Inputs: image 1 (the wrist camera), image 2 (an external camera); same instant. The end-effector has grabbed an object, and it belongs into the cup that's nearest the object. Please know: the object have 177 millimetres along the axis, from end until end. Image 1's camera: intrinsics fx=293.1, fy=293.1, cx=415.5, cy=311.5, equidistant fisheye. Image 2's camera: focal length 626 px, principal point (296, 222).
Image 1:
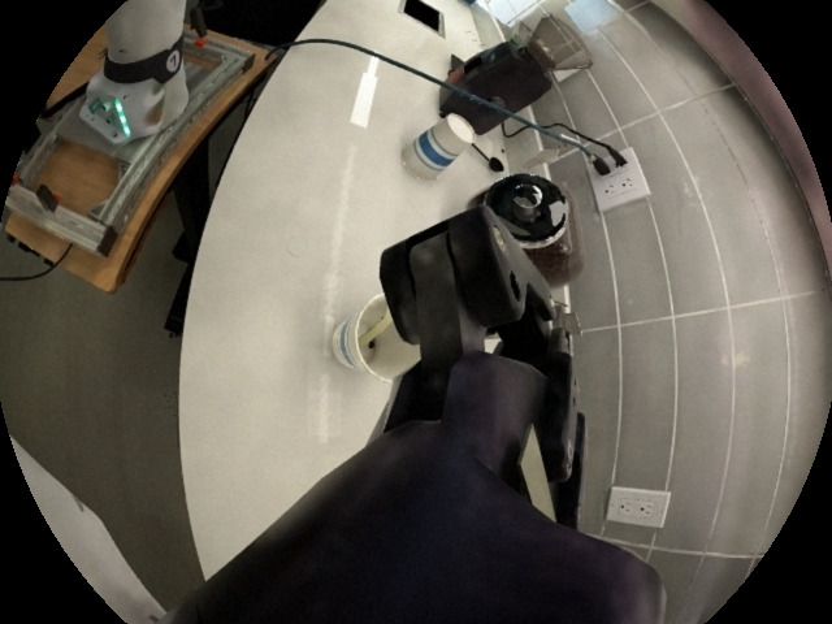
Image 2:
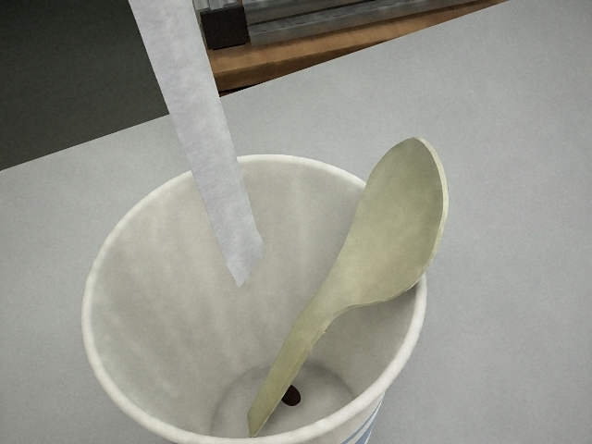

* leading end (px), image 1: (397, 336)
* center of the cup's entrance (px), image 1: (397, 337)
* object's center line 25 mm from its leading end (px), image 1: (412, 335)
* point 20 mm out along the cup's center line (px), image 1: (409, 335)
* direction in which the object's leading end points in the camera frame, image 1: [-0.56, 0.10, 0.82]
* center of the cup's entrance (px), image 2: (251, 276)
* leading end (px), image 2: (252, 269)
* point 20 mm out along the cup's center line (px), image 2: (240, 228)
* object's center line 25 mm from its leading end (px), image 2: (232, 209)
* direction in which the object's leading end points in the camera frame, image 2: [0.12, 0.61, 0.78]
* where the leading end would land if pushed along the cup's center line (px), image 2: (252, 272)
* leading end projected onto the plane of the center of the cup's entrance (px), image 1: (397, 336)

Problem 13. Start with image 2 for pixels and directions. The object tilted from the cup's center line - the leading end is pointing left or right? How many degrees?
3° right

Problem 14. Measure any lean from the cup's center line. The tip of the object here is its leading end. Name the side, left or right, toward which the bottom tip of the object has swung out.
right

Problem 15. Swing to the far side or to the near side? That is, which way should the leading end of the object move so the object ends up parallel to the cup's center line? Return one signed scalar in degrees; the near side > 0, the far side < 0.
0

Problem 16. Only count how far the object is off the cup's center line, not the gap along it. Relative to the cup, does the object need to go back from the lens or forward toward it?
Forward toward the lens, 1 mm.

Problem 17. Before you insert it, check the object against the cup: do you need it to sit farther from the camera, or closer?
Closer

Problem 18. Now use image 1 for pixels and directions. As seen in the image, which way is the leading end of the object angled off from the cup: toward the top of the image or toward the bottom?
top

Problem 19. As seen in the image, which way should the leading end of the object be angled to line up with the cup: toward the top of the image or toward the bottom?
bottom
